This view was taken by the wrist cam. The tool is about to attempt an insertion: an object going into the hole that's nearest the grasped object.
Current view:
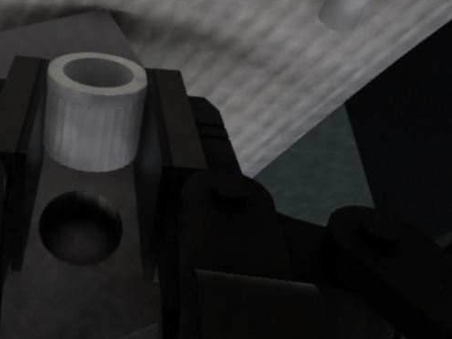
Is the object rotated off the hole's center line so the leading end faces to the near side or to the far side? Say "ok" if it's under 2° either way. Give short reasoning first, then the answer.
If it were straight, the object would be seen about 37° from end-on
It's seen about 59° from end-on
Its tail end leans 59 - 37 = 22° to the far side, so its leading end points to the near side
So: Near side
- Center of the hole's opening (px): [81, 226]
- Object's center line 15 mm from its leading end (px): [97, 79]
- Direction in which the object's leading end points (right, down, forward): [-0.11, 0.89, 0.44]
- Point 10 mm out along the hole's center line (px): [83, 203]

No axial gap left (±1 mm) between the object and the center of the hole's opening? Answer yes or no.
No
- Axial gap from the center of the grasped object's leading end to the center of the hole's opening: 31.2 mm
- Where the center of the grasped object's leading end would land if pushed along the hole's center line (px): [81, 226]
